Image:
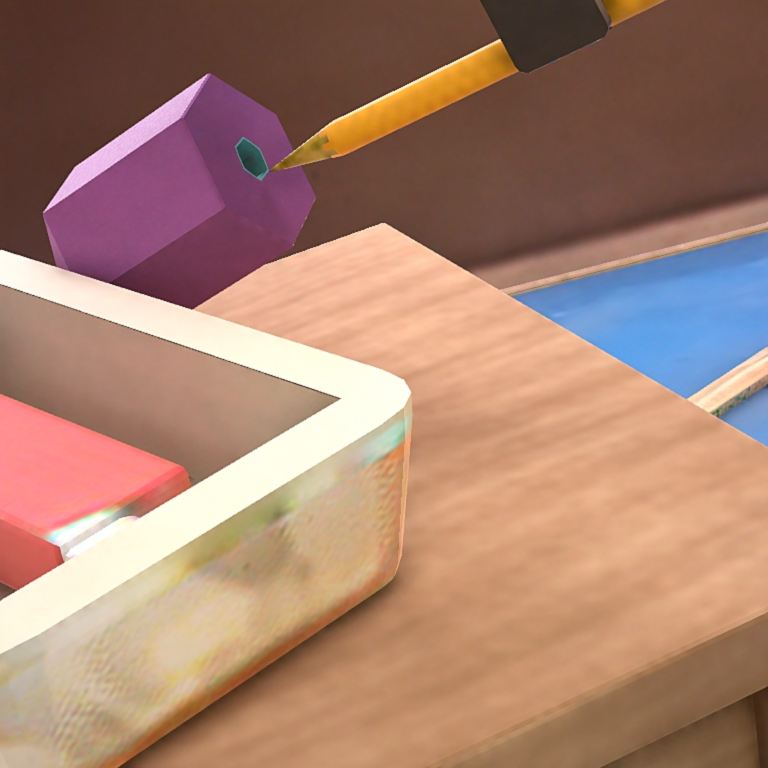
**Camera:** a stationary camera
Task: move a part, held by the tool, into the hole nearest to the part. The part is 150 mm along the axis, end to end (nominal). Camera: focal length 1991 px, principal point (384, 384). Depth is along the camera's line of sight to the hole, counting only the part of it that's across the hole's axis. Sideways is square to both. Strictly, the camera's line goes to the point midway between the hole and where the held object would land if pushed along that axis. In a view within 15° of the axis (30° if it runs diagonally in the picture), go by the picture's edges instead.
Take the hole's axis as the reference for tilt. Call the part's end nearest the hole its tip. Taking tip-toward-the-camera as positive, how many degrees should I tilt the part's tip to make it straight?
-6 degrees
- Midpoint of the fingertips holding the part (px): (572, 40)
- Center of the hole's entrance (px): (251, 158)
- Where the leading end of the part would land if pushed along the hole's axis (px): (261, 176)
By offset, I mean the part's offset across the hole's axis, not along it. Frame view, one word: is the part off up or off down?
down
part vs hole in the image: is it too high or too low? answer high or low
low
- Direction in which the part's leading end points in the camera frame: [-0.85, 0.36, 0.39]
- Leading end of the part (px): (270, 171)
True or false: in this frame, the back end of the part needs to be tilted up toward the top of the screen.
True
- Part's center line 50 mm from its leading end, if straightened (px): (435, 63)
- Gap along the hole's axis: 3 mm
